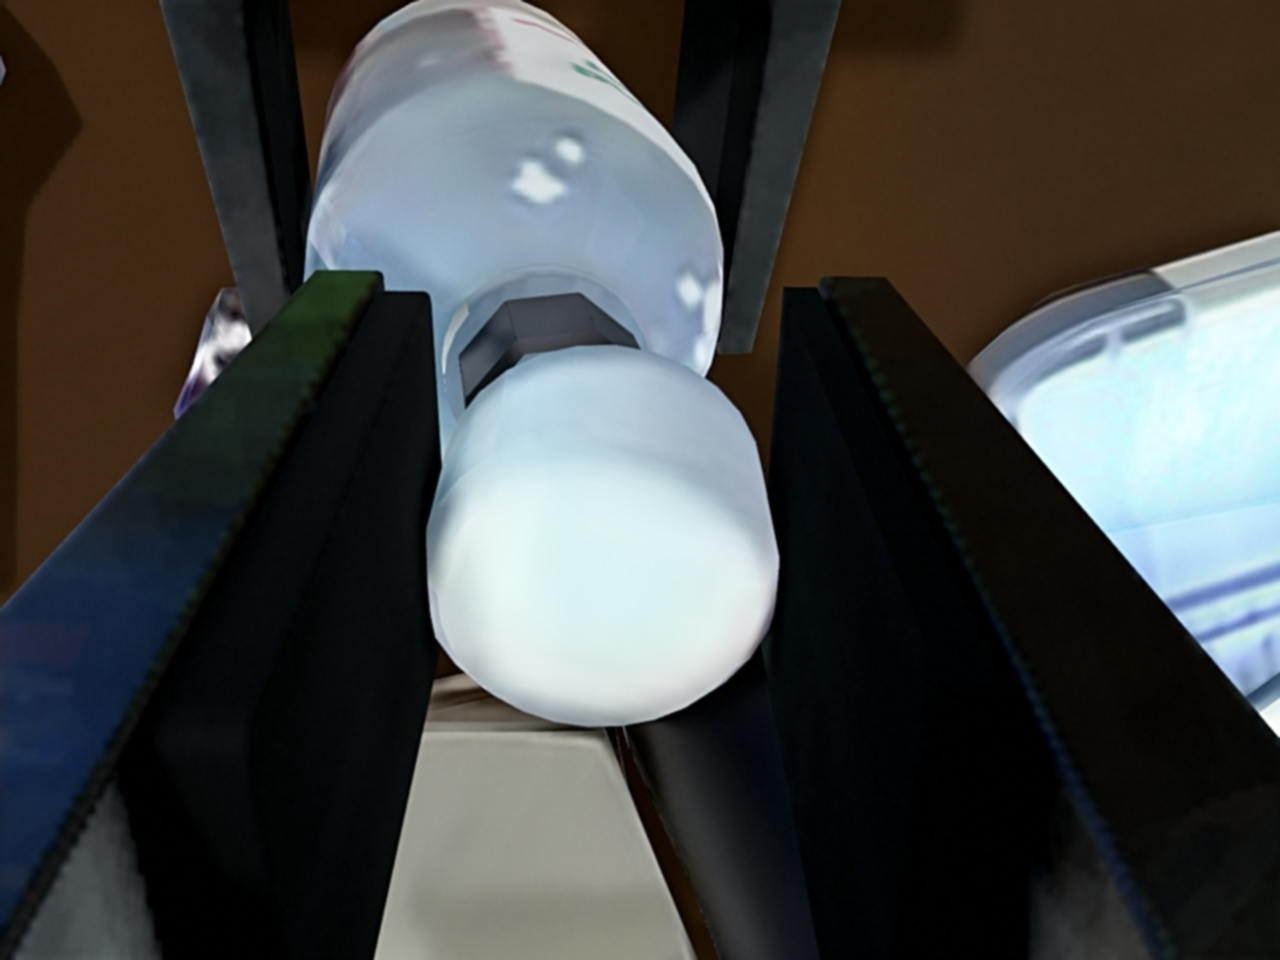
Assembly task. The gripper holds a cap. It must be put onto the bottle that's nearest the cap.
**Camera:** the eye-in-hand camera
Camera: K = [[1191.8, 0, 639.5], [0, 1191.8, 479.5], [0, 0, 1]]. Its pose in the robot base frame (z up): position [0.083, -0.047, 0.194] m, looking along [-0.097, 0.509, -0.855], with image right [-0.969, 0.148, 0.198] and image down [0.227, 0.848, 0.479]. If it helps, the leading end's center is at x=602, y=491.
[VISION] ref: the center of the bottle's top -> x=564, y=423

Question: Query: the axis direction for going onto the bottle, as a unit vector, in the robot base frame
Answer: [0.00, 0.00, -1.00]
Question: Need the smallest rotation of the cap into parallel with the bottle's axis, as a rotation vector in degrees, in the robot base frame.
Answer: [0, -11, 0]
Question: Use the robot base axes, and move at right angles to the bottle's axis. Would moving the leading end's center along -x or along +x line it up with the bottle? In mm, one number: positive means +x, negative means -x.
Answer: +0.6
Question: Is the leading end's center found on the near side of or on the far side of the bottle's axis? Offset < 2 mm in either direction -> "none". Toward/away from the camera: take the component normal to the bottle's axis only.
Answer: Near side
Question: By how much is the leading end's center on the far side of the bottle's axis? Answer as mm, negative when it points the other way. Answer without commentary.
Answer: -4.6
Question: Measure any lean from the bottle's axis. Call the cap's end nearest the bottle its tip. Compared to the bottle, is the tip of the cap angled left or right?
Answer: Right.
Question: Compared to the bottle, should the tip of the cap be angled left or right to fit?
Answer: Left.
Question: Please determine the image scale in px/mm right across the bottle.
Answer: 11.8
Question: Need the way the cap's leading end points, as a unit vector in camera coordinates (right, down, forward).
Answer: [-0.01, -0.51, 0.86]
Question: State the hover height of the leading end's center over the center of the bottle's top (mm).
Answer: 20.3
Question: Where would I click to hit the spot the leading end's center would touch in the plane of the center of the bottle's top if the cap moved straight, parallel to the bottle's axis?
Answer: x=560, y=372
